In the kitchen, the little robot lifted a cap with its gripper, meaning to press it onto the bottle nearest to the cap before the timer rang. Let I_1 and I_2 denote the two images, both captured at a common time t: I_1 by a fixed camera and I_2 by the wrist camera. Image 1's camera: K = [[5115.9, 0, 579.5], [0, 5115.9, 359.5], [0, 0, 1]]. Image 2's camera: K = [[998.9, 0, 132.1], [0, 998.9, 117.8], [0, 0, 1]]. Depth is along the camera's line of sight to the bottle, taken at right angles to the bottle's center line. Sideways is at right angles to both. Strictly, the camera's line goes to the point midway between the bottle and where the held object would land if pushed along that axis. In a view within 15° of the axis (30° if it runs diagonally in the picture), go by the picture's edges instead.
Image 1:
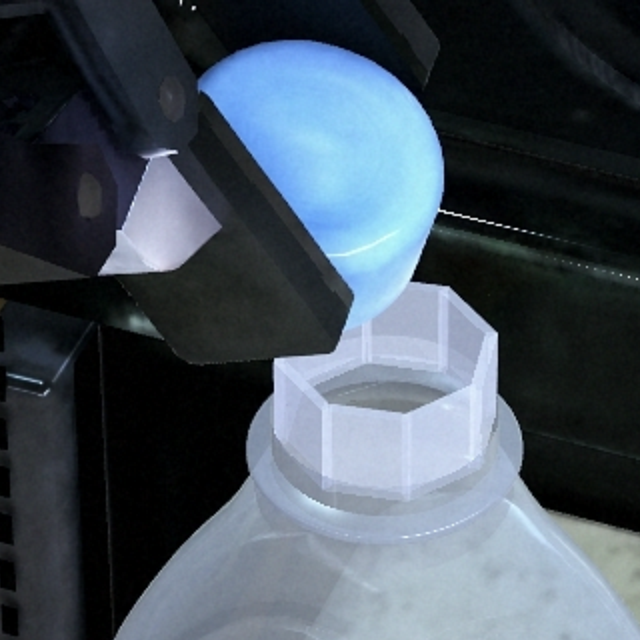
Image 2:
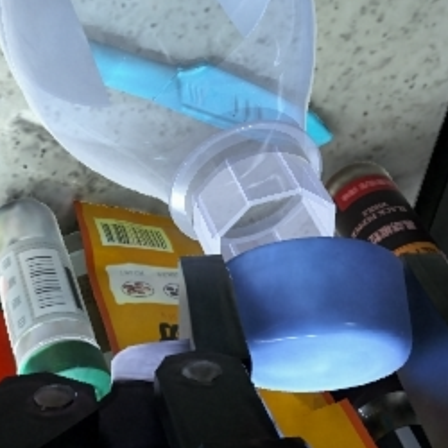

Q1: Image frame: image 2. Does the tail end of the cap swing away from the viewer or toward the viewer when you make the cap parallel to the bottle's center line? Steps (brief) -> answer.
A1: If it were straight, the cap would be seen about 54° from end-on
It's seen about 66° from end-on
Its tail end leans 66 - 54 = 12° away from the viewer, so its leading end points toward the viewer
So: Toward
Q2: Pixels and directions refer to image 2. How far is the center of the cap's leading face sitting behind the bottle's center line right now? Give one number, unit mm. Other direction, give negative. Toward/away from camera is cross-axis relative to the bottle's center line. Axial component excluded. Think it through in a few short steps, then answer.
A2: Image 2: leading end at (307, 277), bottle at (274, 240)
Image 1: leading end at (285, 217), bottle at (386, 347)
Let g be the gap along the axis, d the offset away from image 2's camera, and s the offset to the right in image 2
s ≈ 1.9 mm
In image 2 it looks 8.0 mm out along the axis: 0.78 g + 0.63 d = 8.0
In image 1 it looks -11.6 mm across the axis (right is positive): 0.99 d - 0.14 s = -11.6
Solving: g = 19.5 mm, d = -11.4 mm
So: -11.4
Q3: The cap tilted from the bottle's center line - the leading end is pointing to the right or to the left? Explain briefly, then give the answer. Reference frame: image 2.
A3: Leading end at (307, 277)
10 mm back along its center line: (313, 333)
If it were straight, that would be at (331, 321)
The difference has a component of 21.2 px to the left
At about 6.12 px/mm, that's 21.2 / 6.12 = 3.5 mm
Its tail end leans asin(3.5 / 10) = 20° that way, so its leading end points to the right
So: Right
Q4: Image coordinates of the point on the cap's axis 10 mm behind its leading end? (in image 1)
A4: (304, 172)
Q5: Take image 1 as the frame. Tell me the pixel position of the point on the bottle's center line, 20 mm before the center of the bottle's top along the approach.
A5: (386, 216)
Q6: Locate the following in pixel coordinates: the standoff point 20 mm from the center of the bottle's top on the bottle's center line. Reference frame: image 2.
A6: (316, 318)
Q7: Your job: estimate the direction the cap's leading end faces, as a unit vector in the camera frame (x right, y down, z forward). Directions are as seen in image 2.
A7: [-0.01, -0.84, 0.55]
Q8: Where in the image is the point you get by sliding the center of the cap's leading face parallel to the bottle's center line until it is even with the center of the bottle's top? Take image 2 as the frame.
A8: (264, 200)
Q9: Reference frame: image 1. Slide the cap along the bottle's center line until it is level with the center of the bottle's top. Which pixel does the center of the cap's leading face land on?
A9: (287, 346)
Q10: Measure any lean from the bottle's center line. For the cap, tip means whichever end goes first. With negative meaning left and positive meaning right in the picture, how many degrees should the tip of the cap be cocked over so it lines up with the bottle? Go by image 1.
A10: 13°
